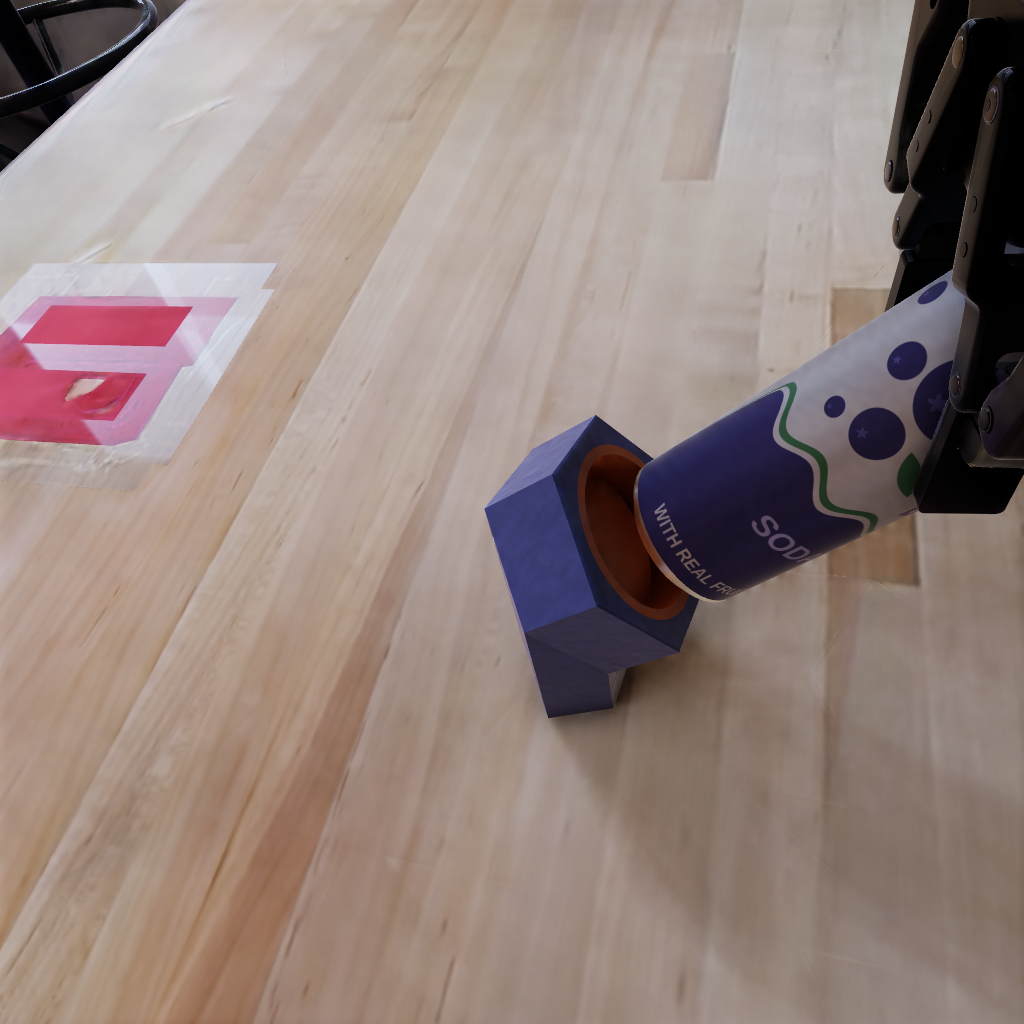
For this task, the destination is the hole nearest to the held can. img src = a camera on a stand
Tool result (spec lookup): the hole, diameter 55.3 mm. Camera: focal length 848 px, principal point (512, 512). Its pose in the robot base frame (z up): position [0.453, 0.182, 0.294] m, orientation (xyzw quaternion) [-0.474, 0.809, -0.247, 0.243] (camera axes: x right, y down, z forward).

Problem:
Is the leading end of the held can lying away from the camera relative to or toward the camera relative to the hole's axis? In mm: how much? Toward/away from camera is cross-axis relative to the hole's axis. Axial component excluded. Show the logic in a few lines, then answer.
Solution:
Leading end at (677, 535), hole at (637, 529)
Gap along the axis ≈ 6.4 mm
Pushed straight in, it lands at (662, 541)
Its miss has a component of 17.9 px away from the camera
Scale that way ≈ 1.45 px/mm
Offset = 17.9 / 1.45 = 12.3 mm
=> Away, 12.3 mm
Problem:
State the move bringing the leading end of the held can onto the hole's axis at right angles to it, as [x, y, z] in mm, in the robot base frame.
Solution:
[1.3, 8.5, 11.2]
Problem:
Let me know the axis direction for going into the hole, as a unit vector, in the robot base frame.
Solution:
[0.46, 0.68, -0.57]
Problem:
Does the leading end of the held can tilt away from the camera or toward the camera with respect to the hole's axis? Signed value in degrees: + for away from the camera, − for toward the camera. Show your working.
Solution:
If it were straight, the held can would be seen about 62° from end-on
It's seen about 59° from end-on
Its tail end leans 62 - 59 = 3° toward the camera, so its leading end points away from the camera
=> 3
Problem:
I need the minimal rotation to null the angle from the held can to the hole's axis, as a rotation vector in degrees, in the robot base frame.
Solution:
[5, -5, -2]
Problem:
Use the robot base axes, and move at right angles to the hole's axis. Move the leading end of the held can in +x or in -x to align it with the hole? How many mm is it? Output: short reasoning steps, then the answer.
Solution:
Move down in the image ≈ -6.8 mm, along [-0.82, 0.07, -0.57]
Move away from the camera ≈ -12.3 mm, along [0.35, -0.73, -0.59]
x: -6.8 × -0.82 + -12.3 × 0.35 = 1.3 mm
=> +x, 1.3 mm
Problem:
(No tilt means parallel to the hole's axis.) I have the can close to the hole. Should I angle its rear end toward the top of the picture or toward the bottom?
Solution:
Bottom
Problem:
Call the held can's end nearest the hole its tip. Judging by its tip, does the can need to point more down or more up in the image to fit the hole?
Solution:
up
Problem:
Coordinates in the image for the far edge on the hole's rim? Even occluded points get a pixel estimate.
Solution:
(673, 515)
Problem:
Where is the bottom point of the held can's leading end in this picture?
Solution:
(709, 594)
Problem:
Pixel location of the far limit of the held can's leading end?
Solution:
(707, 522)
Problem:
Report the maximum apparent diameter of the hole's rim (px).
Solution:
165 px
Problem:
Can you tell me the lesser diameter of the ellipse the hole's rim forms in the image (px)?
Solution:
83 px
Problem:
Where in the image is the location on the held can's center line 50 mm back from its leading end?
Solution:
(801, 467)
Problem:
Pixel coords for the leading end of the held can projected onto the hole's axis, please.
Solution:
(653, 523)
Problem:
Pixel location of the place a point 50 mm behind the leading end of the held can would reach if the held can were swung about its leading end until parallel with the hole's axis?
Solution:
(812, 481)
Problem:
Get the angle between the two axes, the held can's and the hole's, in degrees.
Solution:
7°
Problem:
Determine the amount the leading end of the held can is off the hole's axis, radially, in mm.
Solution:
14.1 mm
